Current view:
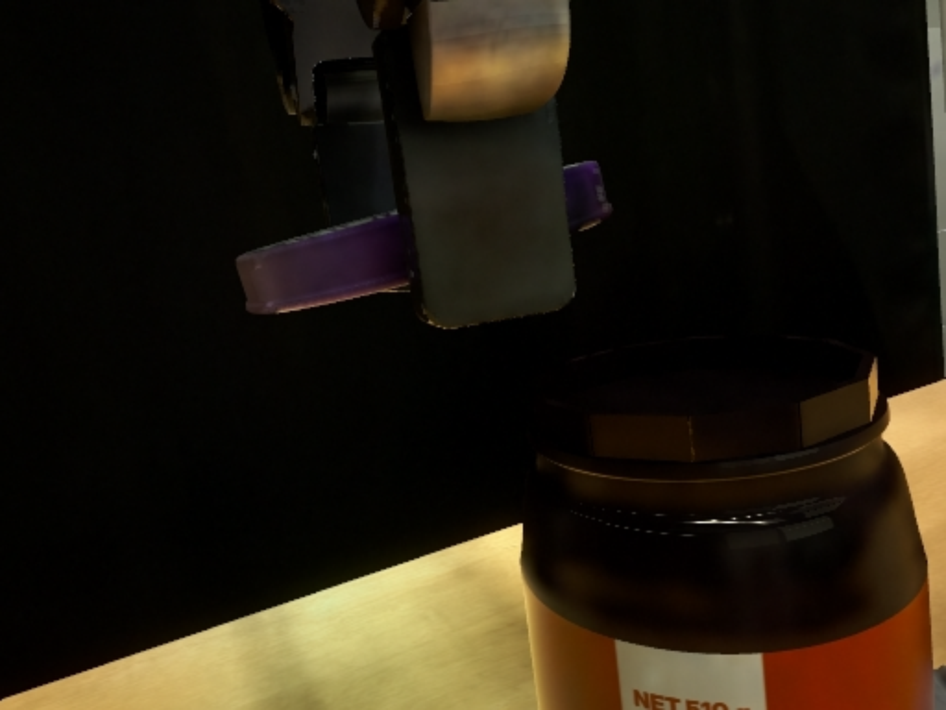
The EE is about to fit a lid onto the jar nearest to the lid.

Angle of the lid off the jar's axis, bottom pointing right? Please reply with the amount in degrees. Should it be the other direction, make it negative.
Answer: 6
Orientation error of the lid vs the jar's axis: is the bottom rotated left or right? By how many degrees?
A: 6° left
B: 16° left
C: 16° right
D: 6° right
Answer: D
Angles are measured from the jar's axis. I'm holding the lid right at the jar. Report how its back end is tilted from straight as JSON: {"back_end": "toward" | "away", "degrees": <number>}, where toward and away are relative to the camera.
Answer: {"back_end": "toward", "degrees": 3}
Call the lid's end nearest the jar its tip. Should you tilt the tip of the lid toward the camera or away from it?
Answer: toward
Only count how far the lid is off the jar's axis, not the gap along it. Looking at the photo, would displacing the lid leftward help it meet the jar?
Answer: No
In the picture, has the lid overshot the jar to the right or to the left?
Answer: It has overshot to the left.
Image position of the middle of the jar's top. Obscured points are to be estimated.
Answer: [690, 368]
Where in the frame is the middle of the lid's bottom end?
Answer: [430, 259]
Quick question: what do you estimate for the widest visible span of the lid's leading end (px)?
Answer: 379 px
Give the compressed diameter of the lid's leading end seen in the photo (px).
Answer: 30 px
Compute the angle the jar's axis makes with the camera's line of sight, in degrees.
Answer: 77°
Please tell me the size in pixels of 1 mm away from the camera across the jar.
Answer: 1.6
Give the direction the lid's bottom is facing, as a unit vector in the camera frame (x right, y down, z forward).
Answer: [0.26, 0.94, 0.21]
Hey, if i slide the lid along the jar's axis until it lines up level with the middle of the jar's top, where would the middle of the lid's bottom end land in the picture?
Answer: [451, 396]
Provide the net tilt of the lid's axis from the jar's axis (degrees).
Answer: 7°
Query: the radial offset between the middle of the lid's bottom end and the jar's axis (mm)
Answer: 44.1 mm
